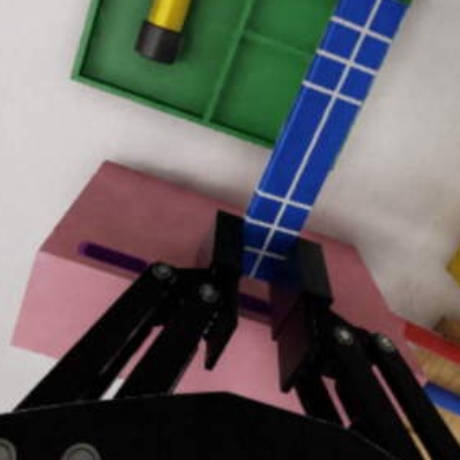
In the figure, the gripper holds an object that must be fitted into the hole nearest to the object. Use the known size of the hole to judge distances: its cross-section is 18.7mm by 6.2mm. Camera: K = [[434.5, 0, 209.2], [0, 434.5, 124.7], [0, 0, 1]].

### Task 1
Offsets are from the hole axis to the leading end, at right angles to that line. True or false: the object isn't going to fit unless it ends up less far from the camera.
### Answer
False
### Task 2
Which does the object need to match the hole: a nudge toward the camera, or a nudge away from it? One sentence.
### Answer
It needs a nudge away from the camera.
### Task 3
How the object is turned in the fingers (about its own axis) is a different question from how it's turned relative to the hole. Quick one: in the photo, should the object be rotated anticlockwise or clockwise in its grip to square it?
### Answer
It should be rotated clockwise in its grip.
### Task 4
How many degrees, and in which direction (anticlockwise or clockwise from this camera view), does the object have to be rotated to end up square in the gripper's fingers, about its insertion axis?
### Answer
8°, clockwise
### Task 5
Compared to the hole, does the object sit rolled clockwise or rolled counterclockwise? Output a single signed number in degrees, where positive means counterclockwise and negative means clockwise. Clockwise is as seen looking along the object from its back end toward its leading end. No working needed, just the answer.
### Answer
+8
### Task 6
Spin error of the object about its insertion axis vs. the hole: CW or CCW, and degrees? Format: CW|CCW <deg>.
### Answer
CCW 8
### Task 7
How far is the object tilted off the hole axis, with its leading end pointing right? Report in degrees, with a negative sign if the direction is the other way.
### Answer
0
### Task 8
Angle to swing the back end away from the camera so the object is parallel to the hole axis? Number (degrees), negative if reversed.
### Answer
-1
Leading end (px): (248, 275)
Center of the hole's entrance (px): (240, 299)
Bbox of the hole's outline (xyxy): [210, 285, 270, 314]
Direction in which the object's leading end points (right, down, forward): [-0.35, 0.90, 0.25]
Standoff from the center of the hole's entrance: 10.9 mm
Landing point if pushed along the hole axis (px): (234, 306)
